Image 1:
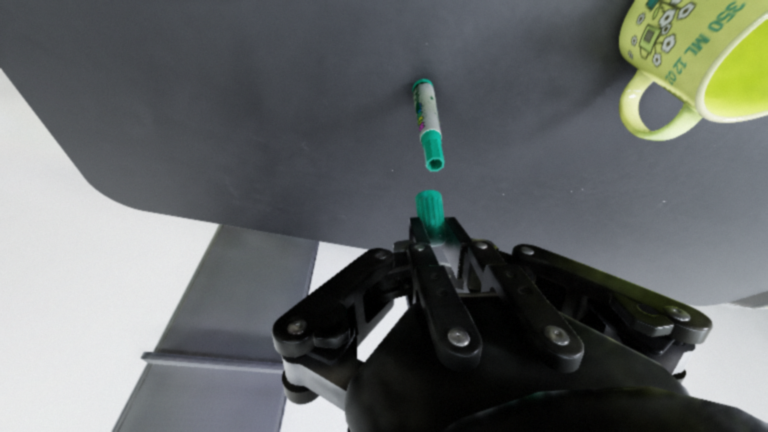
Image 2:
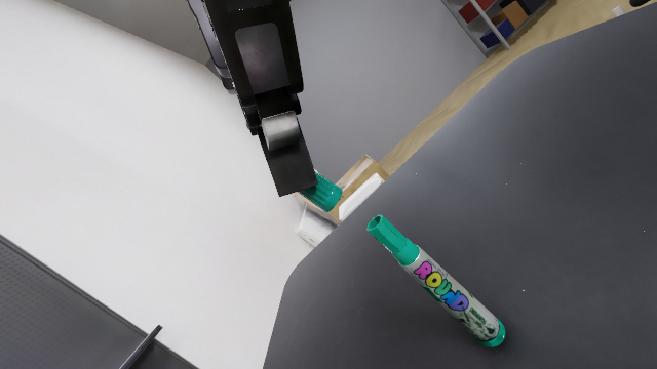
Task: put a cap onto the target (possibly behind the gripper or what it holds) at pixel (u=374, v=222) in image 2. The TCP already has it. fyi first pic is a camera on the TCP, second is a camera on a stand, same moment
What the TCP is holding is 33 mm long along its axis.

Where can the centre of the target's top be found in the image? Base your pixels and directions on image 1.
(435, 164)
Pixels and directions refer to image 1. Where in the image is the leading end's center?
(428, 197)
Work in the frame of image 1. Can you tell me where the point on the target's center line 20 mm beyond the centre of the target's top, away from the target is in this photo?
(438, 184)
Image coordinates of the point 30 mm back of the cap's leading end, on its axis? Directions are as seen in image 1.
(433, 238)
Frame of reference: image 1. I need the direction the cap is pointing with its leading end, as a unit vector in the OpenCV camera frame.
[-0.02, -0.85, 0.52]
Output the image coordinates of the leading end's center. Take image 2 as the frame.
(334, 200)
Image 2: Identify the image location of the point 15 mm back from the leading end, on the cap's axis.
(313, 186)
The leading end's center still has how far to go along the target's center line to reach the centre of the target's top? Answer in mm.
26 mm
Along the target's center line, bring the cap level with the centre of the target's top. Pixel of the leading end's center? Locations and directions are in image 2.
(363, 228)
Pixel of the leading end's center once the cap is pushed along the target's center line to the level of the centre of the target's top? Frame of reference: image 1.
(424, 171)
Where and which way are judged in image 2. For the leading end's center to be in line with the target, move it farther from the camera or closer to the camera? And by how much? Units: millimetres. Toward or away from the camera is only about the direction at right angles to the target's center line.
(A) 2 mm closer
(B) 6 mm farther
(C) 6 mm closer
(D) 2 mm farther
C
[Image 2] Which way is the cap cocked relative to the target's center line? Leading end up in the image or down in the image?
up
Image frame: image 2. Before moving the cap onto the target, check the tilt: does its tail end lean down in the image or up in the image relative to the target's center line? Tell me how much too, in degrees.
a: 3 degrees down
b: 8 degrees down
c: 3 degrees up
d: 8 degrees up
b
